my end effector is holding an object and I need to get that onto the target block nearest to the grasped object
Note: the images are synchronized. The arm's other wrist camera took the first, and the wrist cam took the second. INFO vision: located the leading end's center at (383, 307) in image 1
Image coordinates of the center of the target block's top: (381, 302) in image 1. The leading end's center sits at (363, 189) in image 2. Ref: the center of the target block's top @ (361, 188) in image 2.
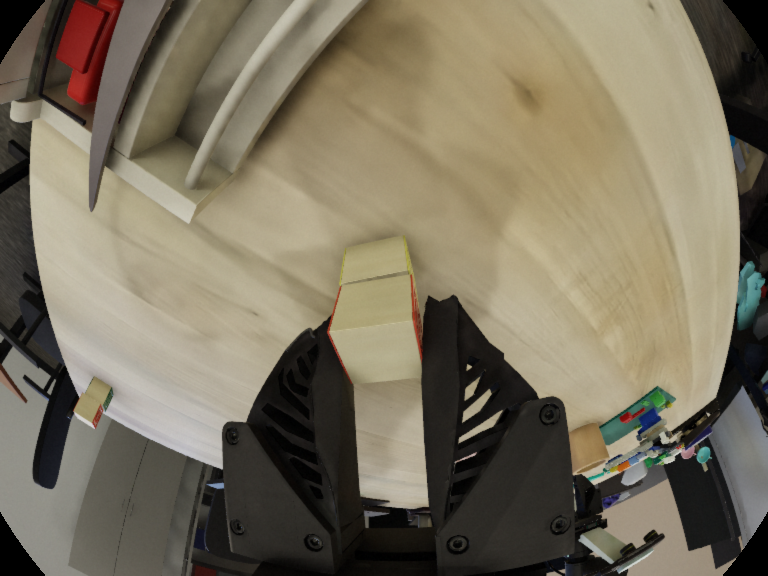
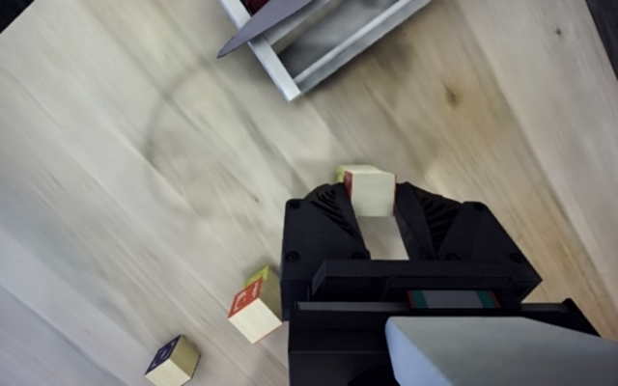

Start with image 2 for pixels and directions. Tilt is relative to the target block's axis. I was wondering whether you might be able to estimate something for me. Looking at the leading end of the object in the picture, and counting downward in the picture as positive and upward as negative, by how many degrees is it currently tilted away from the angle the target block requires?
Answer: +6°
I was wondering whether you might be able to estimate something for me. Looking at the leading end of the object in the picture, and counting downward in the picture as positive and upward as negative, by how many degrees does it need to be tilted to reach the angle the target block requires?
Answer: -6°
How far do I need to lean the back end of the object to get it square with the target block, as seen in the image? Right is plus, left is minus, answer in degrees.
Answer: 2°
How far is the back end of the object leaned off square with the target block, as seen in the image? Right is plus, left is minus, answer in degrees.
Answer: -2°
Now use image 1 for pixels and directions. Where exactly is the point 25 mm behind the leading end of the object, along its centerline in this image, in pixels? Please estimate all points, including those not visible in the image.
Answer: (379, 348)
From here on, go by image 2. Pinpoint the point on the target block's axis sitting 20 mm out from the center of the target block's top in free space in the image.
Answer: (368, 195)
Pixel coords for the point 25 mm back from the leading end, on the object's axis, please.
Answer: (371, 194)
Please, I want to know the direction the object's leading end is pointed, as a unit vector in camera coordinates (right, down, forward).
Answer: [-0.03, -0.14, 0.99]
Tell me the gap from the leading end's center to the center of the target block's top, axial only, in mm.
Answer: 3.8 mm
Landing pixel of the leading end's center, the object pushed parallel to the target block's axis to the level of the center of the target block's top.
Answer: (362, 188)
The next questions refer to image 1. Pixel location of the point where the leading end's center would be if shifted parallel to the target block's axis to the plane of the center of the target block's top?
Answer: (382, 301)
